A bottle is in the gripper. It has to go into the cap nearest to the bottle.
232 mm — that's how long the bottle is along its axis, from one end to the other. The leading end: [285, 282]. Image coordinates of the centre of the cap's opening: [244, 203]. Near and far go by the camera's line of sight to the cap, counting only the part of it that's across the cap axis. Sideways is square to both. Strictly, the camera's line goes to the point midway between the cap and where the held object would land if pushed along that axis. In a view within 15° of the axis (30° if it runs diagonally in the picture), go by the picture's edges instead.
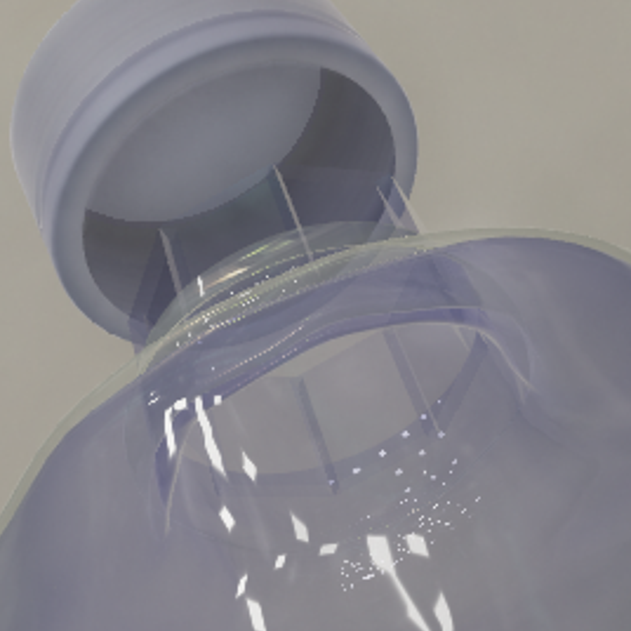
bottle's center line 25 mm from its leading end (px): [379, 549]
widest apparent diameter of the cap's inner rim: 335 px
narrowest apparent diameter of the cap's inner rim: 241 px
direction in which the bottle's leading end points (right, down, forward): [-0.24, -0.58, 0.78]
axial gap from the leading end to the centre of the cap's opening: 2.9 mm
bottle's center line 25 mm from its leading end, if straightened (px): [432, 525]
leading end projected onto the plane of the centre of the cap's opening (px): [271, 260]

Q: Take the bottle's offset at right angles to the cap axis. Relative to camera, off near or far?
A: Far

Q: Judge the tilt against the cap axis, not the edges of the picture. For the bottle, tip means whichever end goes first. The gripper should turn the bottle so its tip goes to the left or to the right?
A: So the tip goes to the left.
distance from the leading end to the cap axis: 7.1 mm
